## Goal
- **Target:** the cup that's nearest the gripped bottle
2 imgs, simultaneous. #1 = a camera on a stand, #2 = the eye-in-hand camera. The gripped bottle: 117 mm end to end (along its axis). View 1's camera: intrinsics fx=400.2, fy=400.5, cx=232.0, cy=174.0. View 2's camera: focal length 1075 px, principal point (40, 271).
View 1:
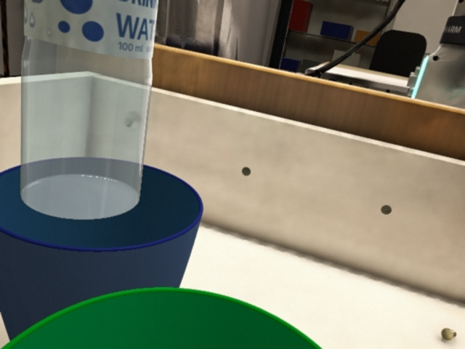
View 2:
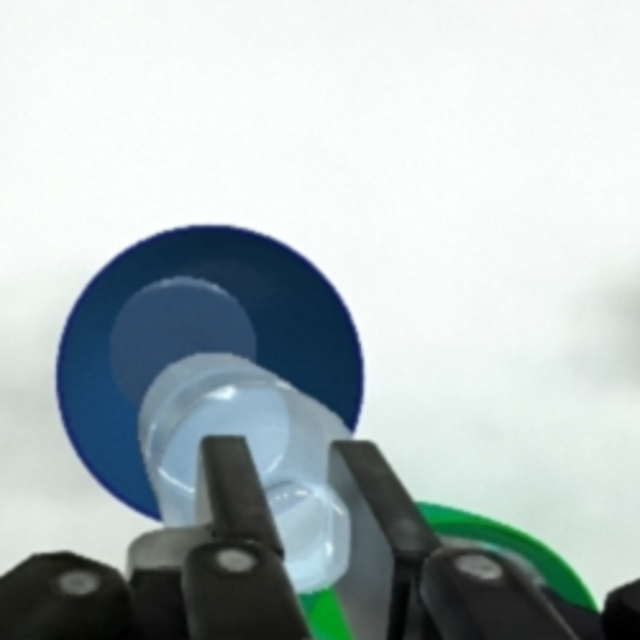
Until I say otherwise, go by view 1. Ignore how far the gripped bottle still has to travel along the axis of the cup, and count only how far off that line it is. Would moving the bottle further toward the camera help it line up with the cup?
No

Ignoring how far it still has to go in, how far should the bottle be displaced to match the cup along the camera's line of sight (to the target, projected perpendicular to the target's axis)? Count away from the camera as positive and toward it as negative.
+11 mm

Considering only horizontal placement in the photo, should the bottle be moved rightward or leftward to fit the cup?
It should be moved rightward.

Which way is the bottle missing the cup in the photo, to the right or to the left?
It's missing it to the left.
